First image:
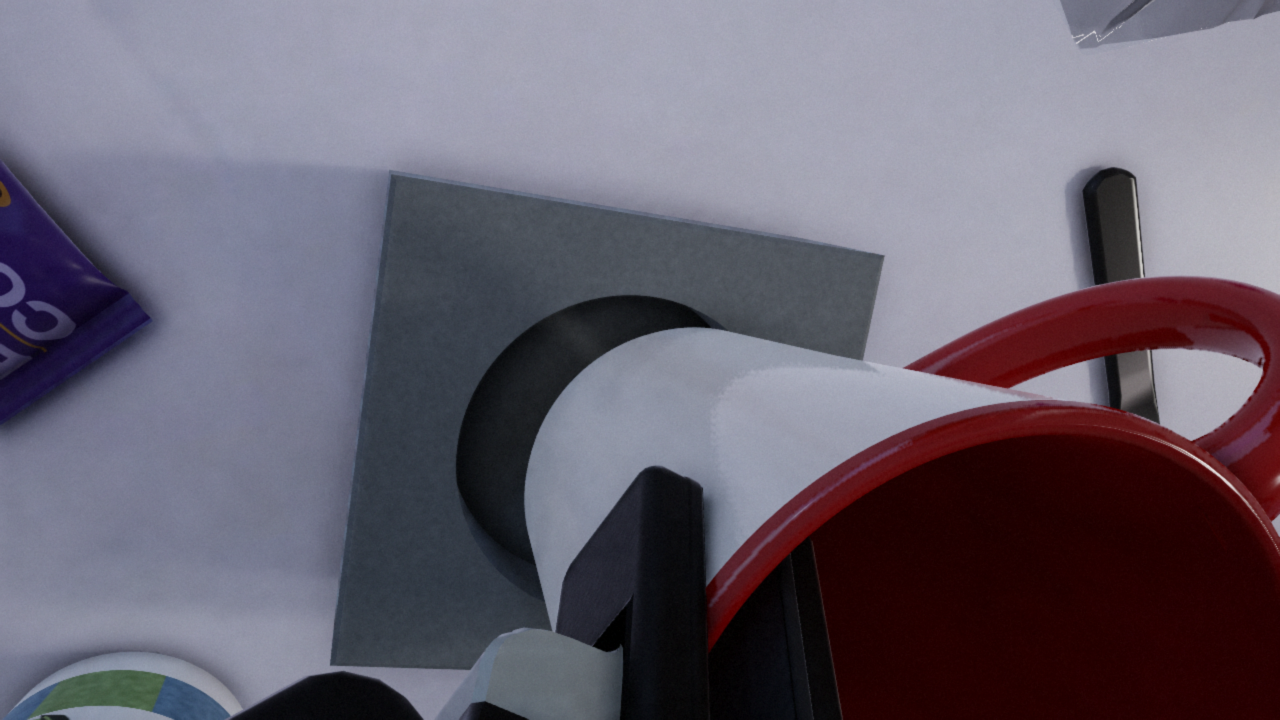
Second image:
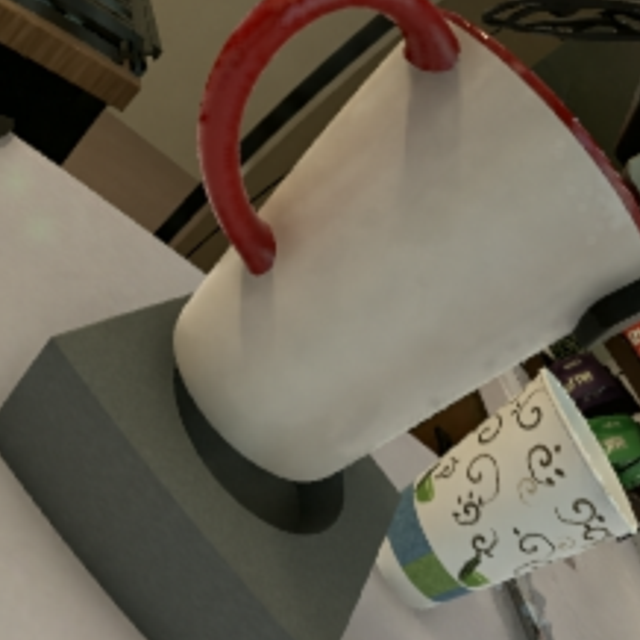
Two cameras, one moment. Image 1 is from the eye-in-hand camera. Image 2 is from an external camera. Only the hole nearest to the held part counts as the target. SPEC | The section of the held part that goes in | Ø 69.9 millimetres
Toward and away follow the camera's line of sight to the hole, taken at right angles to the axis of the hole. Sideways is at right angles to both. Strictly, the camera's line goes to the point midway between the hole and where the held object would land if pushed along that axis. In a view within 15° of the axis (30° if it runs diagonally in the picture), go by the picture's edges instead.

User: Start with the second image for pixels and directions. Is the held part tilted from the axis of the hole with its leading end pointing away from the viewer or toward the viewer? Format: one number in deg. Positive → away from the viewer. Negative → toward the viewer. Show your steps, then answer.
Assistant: If it were straight, the held part would be seen about 61° from end-on
It's seen about 61° from end-on
Its back end leans 61 - 61 = 0°
Final answer: 0

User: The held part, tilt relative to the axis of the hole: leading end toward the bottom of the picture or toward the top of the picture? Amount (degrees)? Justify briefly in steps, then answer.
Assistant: Leading end at (260, 388)
50 mm back along its center line: (383, 280)
If it were straight, that would be at (388, 285)
The difference has a component of 6.8 px toward the top of the picture
At about 3.73 px/mm, that's 6.8 / 3.73 = 1.8 mm
Its back end leans asin(1.8 / 50) = 2° that way, so its leading end points toward the bottom of the picture
Final answer: Down, 2°
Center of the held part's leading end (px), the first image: (678, 481)
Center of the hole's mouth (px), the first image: (624, 459)
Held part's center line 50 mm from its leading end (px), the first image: (776, 576)
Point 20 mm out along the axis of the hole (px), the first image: (648, 490)
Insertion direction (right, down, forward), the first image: [-0.25, -0.20, 0.95]
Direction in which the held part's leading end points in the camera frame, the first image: [-0.28, -0.20, 0.94]
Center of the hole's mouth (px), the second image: (266, 429)
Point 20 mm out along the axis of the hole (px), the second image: (314, 393)
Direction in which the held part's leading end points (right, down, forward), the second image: [-0.68, 0.55, 0.48]
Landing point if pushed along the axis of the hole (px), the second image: (247, 399)
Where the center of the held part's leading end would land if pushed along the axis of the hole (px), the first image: (670, 472)

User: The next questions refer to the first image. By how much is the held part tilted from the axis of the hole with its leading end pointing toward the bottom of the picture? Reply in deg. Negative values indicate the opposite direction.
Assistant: 0
